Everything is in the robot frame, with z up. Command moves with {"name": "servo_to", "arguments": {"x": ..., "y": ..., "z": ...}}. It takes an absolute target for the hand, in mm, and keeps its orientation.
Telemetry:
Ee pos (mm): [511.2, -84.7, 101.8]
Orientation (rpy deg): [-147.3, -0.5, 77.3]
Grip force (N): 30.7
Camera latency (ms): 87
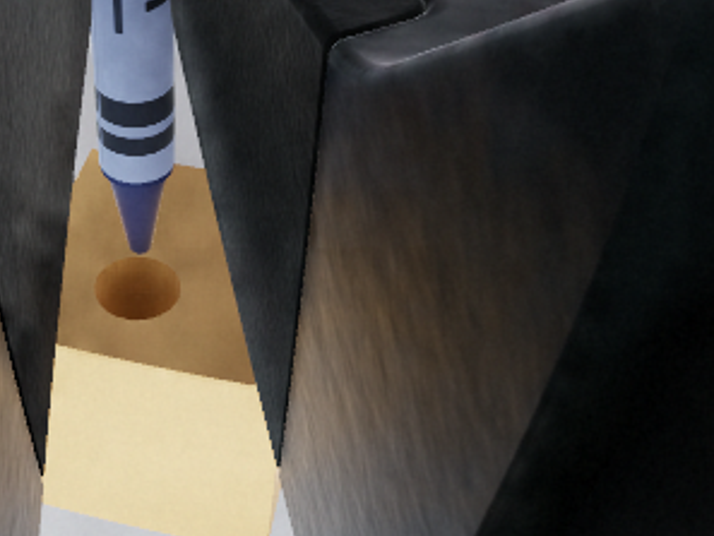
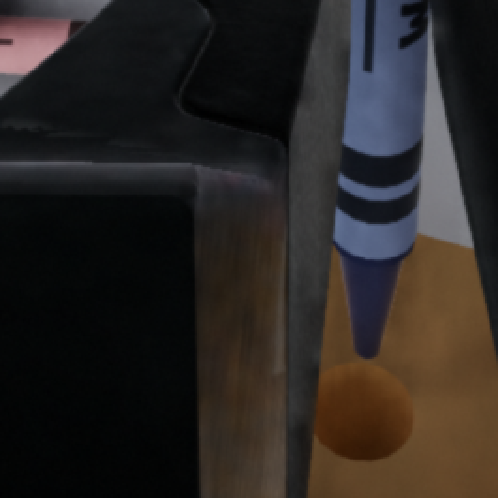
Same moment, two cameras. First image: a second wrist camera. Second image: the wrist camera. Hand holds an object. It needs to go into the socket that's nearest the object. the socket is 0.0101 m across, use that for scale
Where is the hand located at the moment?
[511.2, -84.7, 101.8]
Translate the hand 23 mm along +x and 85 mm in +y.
{"name": "servo_to", "arguments": {"x": 534.2, "y": 0.3, "z": 101.8}}
